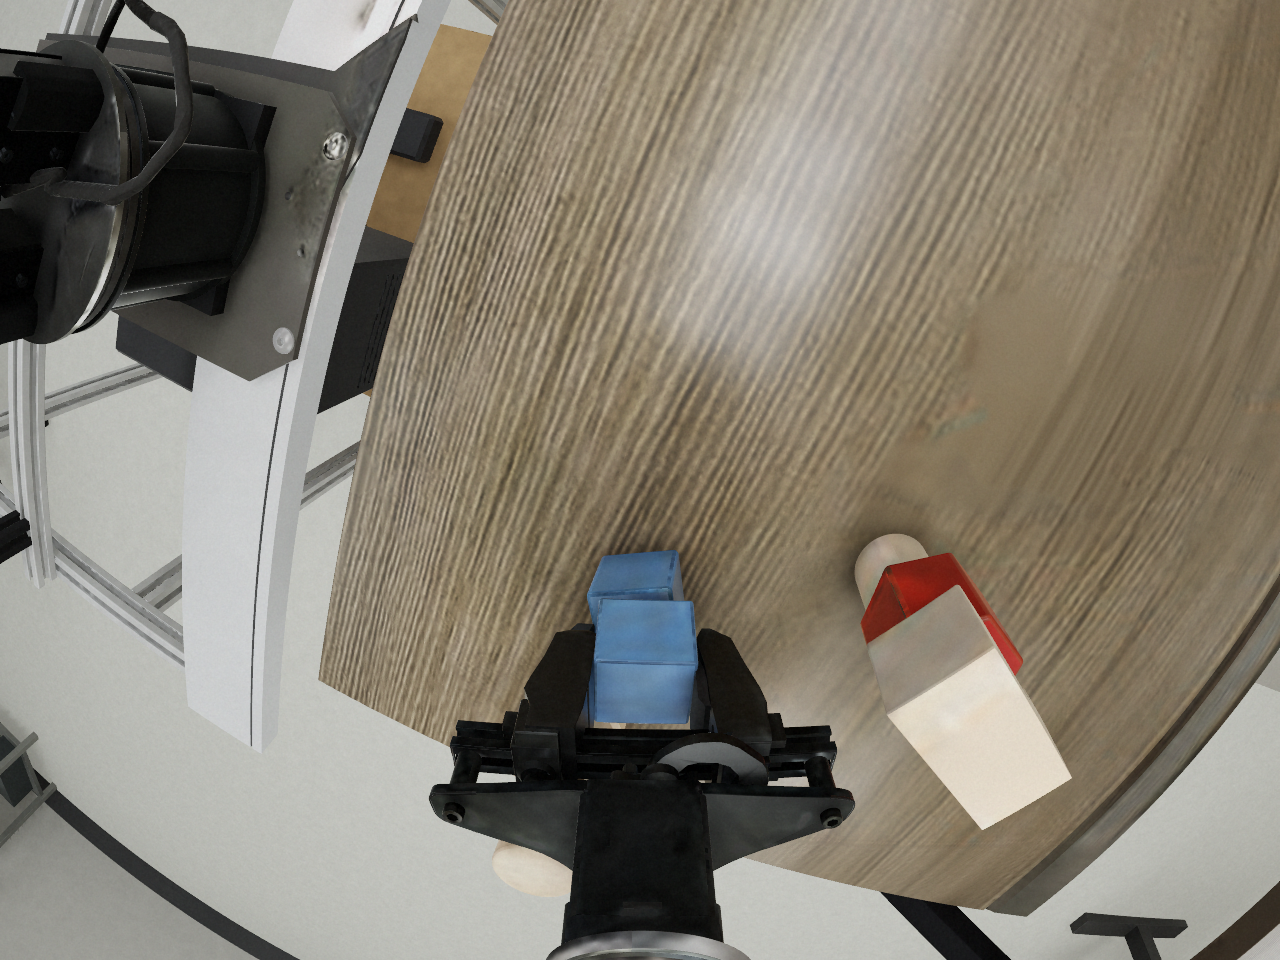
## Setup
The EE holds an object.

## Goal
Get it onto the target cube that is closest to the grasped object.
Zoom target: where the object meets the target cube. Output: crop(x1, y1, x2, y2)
crop(530, 480, 770, 720)
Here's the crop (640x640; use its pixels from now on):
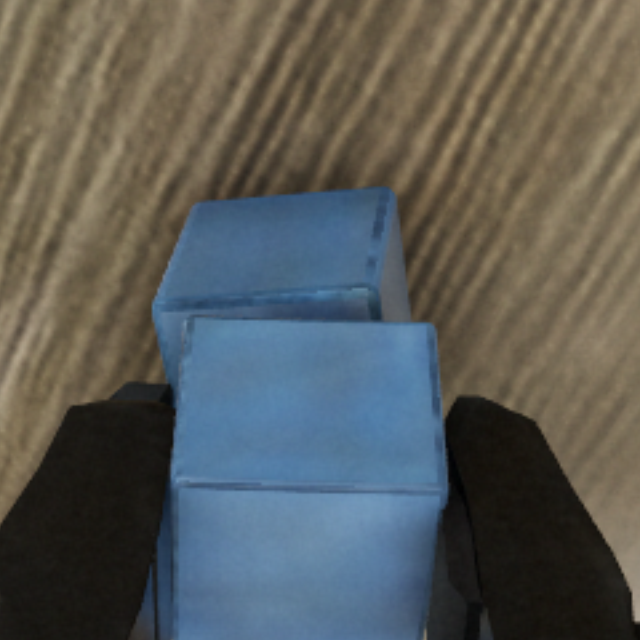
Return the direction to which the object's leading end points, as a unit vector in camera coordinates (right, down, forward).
[0.01, -0.53, 0.85]
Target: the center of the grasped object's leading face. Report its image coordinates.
(304, 405)
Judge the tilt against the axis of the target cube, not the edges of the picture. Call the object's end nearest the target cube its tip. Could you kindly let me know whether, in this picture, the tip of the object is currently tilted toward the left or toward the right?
The tip is tilted toward the left.
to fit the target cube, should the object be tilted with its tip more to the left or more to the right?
right
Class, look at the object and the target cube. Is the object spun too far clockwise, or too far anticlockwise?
clockwise
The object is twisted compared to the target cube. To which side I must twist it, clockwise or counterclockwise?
Counterclockwise
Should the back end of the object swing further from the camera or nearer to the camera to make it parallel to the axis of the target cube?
Nearer
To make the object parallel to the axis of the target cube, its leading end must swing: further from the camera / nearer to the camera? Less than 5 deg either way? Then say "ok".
Further
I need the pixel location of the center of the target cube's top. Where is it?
(279, 399)
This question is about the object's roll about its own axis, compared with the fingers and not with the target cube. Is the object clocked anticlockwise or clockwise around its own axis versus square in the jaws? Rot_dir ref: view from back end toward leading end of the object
Clockwise
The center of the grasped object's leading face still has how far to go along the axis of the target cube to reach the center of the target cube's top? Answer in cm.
0.71 cm
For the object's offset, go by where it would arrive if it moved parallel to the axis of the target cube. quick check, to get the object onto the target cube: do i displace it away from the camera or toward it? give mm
away from the camera, 4.9 mm
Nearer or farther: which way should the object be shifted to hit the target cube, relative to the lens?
Farther
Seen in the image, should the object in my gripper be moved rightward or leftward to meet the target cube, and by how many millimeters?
Leftward, 3.2 mm
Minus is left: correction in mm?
-3.2 mm
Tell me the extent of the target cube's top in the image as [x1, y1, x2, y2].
[146, 287, 406, 499]
